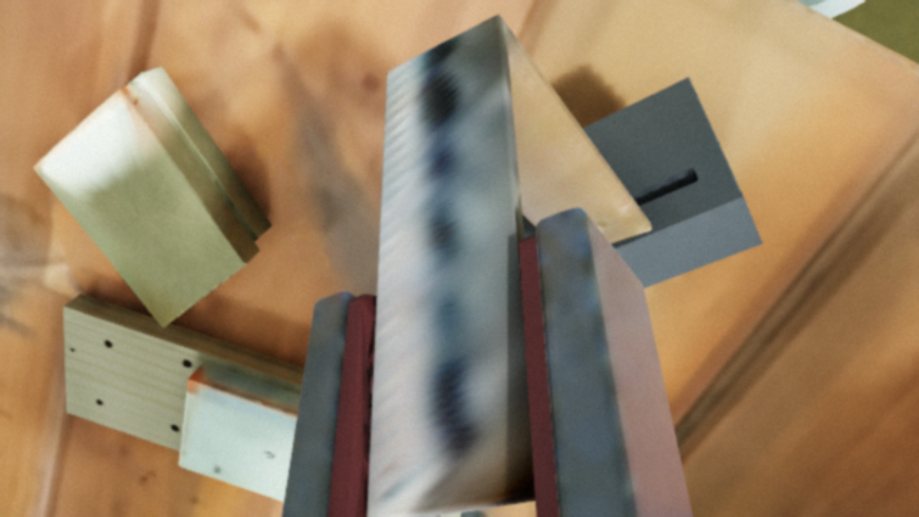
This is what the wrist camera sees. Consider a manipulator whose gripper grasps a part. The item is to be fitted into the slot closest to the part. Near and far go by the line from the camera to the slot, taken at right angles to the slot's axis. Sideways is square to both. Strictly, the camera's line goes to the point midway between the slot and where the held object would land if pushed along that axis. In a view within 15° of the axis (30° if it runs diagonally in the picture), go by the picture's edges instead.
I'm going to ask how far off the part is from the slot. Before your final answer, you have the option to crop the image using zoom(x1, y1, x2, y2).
zoom(490, 0, 910, 420)
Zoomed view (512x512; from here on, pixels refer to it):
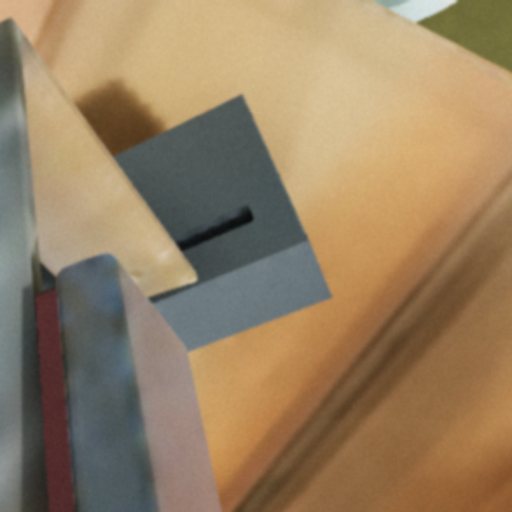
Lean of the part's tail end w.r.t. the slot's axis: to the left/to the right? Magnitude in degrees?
1.0° left
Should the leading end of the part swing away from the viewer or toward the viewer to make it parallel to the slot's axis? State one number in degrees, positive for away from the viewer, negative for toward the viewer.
0.5
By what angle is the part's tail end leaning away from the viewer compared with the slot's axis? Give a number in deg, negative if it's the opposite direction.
0.5
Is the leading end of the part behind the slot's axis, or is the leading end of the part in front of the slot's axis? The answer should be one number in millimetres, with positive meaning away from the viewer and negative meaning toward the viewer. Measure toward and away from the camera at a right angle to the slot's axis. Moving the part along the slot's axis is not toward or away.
-8.7
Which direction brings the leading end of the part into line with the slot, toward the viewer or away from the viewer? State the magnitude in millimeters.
8.7 mm away
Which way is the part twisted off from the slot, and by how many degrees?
Clockwise, 6.0°
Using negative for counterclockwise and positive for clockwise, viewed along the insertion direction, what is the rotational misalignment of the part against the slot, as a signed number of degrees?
+6.0°
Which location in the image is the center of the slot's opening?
(196, 235)
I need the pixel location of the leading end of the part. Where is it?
(143, 294)
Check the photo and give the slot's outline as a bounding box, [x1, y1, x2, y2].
[141, 204, 254, 266]
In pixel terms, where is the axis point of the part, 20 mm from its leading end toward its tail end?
(95, 234)
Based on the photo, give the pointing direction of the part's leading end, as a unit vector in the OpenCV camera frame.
[0.53, 0.44, 0.73]
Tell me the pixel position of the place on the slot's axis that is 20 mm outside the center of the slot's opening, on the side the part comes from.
(158, 172)
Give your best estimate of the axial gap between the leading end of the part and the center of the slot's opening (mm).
5.9
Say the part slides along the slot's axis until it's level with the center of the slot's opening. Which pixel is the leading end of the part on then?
(155, 309)
